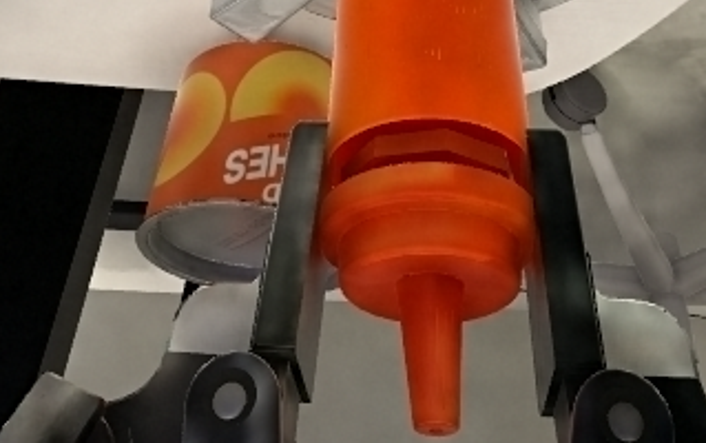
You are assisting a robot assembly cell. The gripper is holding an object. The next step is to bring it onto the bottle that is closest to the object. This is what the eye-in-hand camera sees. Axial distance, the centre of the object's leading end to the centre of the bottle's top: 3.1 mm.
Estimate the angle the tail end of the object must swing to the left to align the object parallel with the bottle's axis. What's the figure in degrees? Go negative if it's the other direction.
0
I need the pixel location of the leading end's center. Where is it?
(428, 214)
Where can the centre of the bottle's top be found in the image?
(428, 195)
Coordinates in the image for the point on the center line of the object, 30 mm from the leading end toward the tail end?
(429, 428)
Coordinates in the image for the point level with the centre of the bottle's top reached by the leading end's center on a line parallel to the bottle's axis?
(428, 196)
